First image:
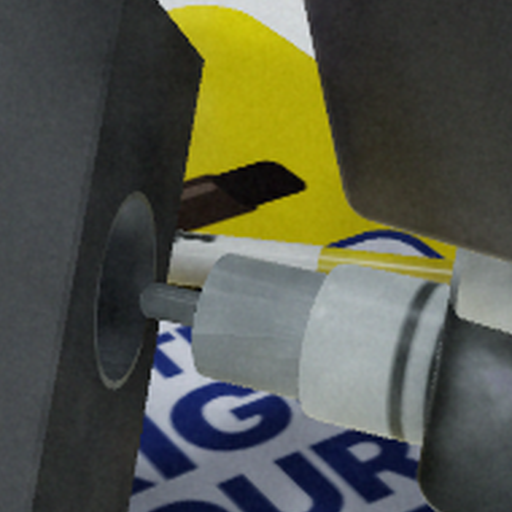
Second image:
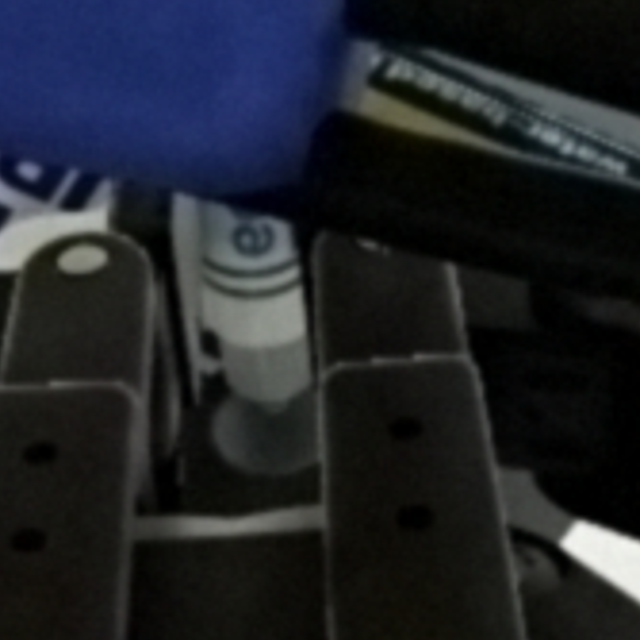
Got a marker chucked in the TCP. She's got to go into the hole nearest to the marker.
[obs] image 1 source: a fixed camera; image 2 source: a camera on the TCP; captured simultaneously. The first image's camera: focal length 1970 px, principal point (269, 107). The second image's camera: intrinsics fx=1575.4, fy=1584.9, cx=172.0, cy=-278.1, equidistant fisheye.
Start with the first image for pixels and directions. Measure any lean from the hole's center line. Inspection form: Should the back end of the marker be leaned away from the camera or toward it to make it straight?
The back end should be leaned 6° away from the camera.

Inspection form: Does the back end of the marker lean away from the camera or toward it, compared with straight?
The back end leans 6° toward the camera.

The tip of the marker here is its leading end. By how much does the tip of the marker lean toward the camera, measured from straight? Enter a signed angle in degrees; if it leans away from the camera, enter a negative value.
-6°

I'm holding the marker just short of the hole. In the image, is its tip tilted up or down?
Up

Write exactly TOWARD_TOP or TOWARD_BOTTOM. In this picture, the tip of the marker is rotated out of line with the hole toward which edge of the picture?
TOWARD_TOP

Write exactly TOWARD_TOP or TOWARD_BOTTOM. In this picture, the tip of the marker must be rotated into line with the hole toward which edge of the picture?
TOWARD_BOTTOM
